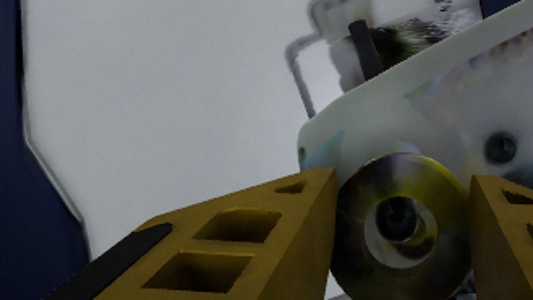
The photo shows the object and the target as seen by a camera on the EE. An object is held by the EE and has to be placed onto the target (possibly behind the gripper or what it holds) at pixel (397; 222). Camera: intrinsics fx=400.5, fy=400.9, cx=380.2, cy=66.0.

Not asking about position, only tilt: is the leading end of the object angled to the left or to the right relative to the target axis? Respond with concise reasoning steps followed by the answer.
Leading end at [399, 228]
10 mm back along its center line: [397, 243]
If it were straight, that would be at [401, 247]
The difference has a component of 3.3 px to the left
At about 4.62 px/mm, that's 3.3 / 4.62 = 0.7 mm
Its rear end leans asin(0.7 / 10) = 4° that way, so its leading end points to the right
Answer: right
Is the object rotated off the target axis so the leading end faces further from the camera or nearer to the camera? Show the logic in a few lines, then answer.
If it were straight, the object would be seen about 23° from end-on
It's seen about 18° from end-on
Its rear end leans 23 - 18 = 5° nearer to the camera, so its leading end points further from the camera
Answer: further
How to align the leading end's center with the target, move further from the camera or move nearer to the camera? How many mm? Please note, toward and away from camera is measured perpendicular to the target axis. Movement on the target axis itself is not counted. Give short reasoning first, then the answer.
Leading end at [399, 228], target at [397, 222]
Gap along the axis ≈ 4.2 mm
Pushed straight on, it lands at [398, 221]
Its miss has a component of 0.8 px nearer to the camera
Scale that way ≈ 3.95 px/mm
Offset = 0.8 / 3.95 = 0.2 mm
Answer: 0.2 mm further
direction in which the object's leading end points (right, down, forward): [0.07, 0.07, 1.00]
